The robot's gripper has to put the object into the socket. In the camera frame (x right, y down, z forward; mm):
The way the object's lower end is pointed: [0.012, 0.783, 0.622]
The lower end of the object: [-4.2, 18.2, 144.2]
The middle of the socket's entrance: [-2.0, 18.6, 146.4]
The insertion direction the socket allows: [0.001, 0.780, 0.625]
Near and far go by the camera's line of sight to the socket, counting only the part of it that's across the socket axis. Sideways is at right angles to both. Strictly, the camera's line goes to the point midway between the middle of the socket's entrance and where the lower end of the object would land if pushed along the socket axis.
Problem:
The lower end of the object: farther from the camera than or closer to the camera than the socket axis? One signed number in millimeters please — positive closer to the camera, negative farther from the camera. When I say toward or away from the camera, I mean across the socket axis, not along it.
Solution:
1
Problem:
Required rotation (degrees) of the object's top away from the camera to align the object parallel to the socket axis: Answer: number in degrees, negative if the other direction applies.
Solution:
0
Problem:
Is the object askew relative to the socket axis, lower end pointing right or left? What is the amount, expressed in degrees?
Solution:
right, 1°
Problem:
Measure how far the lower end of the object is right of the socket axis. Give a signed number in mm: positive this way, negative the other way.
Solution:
-2
